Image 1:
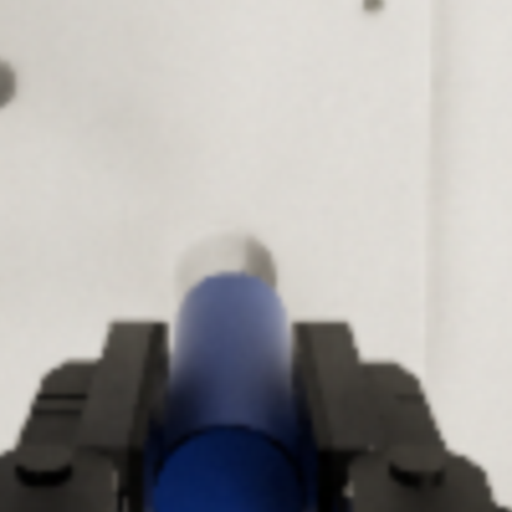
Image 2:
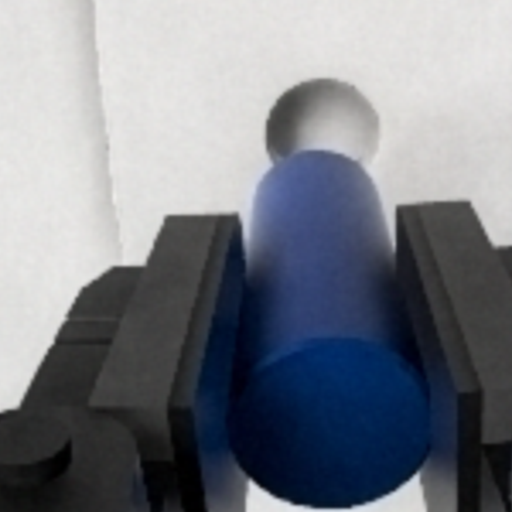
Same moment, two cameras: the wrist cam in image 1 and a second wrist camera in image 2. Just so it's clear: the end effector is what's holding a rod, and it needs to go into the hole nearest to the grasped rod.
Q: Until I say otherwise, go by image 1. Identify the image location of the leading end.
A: (232, 325)

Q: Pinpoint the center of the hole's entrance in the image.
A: (223, 278)

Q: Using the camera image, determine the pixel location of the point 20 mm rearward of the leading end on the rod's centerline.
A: (230, 383)

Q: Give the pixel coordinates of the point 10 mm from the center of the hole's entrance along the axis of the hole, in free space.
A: (220, 298)

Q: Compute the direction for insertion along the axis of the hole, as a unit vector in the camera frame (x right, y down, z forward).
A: [0.04, -0.12, 0.99]

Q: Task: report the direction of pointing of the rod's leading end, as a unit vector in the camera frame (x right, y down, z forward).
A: [0.01, -0.14, 0.99]

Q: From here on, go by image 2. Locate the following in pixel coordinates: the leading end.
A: (316, 211)

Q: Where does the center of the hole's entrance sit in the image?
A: (323, 135)

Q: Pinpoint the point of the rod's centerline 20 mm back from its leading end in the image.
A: (321, 277)

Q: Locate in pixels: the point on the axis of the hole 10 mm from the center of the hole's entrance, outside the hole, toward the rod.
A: (326, 156)

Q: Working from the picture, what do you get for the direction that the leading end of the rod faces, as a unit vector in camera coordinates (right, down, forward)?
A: [-0.08, -0.20, 0.98]

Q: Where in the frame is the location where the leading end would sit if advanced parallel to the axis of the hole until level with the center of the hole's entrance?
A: (308, 147)

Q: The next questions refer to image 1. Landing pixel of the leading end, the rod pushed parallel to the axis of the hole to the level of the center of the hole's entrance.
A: (237, 269)

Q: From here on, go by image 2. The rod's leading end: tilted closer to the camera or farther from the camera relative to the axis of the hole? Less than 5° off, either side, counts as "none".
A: none

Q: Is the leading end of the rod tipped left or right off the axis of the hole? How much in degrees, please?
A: 1° right

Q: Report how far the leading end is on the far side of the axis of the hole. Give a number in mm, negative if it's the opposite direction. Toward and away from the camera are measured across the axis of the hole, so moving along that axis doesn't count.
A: 1.5

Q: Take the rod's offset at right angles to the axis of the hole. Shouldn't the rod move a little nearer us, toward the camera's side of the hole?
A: Yes

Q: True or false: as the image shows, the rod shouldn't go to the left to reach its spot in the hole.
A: True

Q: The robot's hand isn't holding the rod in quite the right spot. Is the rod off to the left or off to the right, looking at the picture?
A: It's off to the left.

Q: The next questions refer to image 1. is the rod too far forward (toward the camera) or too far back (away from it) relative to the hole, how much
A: too far forward, 1.9 mm

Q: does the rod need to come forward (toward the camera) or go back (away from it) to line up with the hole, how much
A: back, 1.9 mm
